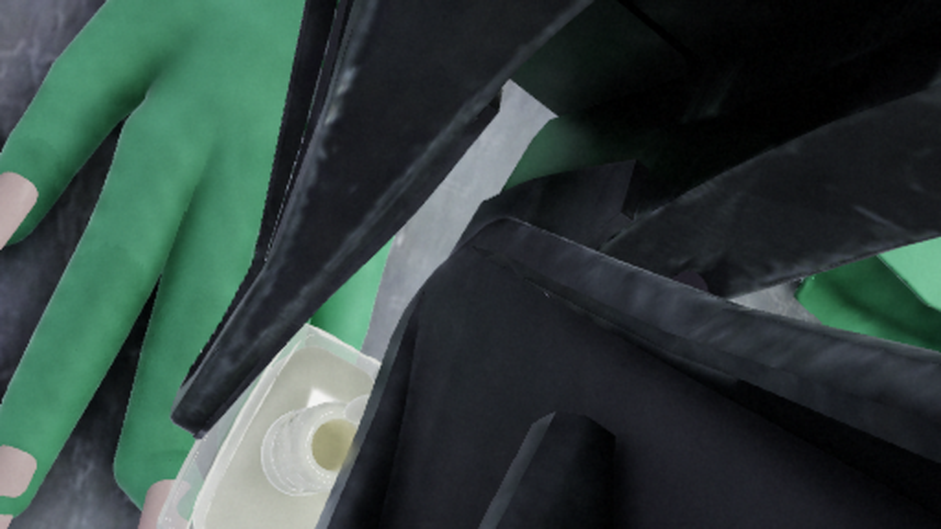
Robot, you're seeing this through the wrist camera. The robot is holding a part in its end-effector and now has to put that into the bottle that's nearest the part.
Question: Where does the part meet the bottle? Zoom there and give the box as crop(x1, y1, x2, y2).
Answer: crop(220, 339, 410, 529)
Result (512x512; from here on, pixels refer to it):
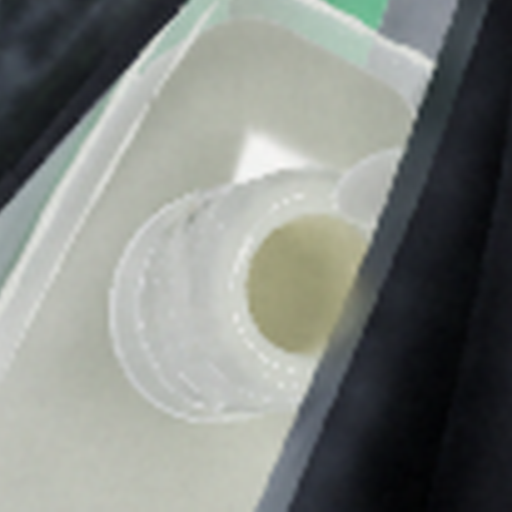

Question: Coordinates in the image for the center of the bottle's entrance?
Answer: (315, 283)

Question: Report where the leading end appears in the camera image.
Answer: (357, 188)

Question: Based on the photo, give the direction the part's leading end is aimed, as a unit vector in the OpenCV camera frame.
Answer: [-0.52, 0.14, 0.84]

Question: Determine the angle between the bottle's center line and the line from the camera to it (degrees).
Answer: 20.7 deg

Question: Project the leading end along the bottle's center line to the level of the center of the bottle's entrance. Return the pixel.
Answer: (296, 208)

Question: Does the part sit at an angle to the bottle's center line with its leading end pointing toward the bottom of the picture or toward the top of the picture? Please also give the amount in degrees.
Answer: Up, 6.6 deg

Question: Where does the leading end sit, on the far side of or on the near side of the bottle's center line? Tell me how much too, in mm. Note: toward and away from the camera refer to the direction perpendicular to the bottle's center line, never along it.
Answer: 0.0 mm
